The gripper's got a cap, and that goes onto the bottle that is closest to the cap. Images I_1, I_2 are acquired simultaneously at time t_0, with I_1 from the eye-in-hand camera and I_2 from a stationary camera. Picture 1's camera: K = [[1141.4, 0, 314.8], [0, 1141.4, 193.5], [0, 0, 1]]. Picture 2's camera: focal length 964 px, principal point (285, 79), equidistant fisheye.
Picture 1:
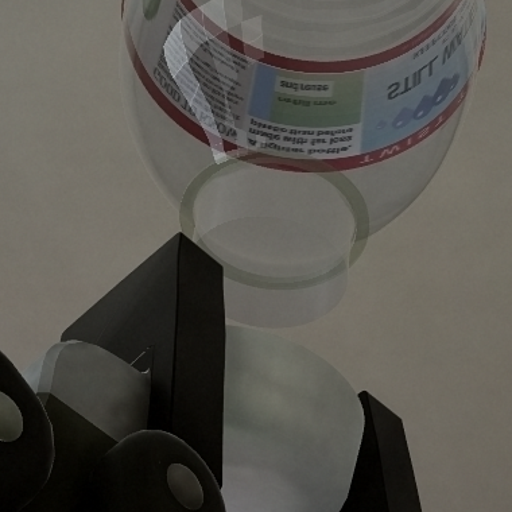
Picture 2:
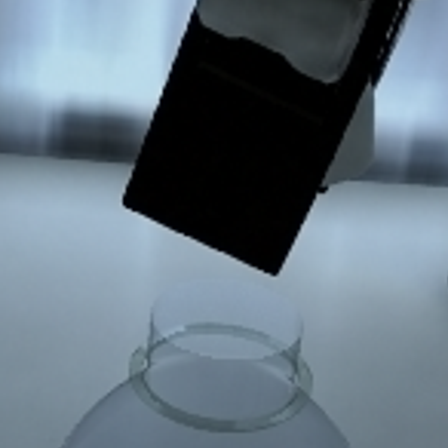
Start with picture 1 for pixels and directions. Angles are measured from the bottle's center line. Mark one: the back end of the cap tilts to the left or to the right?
left

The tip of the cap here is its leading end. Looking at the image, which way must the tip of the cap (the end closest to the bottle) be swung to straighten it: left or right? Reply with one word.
left

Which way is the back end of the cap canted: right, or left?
It's canted left.

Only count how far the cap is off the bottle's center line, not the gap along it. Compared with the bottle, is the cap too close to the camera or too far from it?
Too close

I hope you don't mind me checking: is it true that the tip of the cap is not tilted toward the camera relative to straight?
No

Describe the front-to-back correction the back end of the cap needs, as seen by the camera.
Leaning toward the camera
